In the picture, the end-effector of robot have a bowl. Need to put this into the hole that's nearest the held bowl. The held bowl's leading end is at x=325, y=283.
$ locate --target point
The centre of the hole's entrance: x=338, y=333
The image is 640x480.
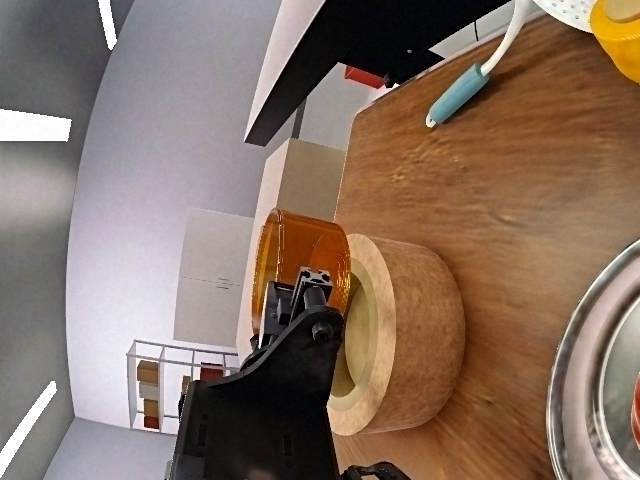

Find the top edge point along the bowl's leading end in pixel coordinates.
x=330, y=224
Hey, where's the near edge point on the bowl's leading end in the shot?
x=351, y=280
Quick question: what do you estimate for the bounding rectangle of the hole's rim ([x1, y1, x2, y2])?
[316, 270, 369, 397]
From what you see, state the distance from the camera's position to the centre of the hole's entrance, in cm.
21.2 cm
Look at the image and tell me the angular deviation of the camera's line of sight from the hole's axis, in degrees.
66.2°
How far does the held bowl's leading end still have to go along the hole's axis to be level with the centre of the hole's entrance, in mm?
12.0 mm
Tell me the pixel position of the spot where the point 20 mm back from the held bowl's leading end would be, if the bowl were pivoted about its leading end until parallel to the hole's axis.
x=295, y=279
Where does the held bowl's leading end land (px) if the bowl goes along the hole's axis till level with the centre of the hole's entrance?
x=342, y=285
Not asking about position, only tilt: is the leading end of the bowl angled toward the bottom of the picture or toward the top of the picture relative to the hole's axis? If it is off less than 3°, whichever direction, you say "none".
none
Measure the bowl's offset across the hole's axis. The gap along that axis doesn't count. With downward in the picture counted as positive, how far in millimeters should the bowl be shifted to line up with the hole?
+31.9 mm
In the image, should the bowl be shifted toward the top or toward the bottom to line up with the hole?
Toward the bottom
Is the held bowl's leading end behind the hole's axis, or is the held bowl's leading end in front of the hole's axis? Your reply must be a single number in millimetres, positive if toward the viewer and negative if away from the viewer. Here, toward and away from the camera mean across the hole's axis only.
-1.0
